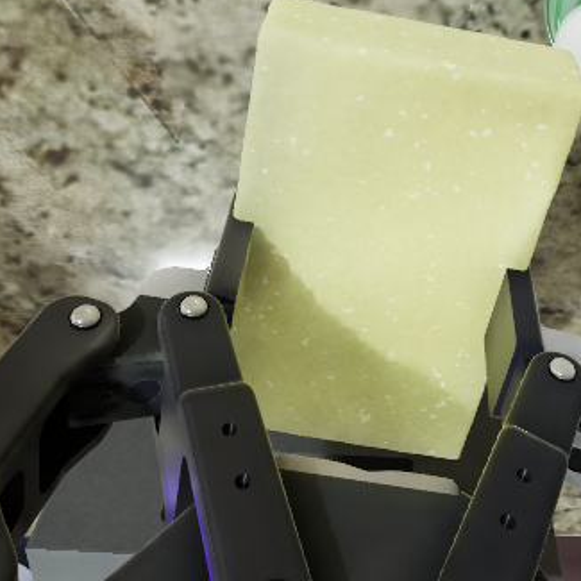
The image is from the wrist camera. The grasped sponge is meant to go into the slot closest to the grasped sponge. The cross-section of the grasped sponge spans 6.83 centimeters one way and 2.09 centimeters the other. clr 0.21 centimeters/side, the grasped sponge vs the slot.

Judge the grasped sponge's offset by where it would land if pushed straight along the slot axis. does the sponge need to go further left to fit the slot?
yes
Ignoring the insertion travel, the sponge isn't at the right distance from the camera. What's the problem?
It's too close to the camera.
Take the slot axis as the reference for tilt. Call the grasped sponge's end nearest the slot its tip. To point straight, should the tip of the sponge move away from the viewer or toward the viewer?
toward
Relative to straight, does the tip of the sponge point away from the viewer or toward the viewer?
away
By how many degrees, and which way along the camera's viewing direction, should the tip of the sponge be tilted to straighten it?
2° toward the camera
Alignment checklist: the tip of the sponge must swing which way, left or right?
right
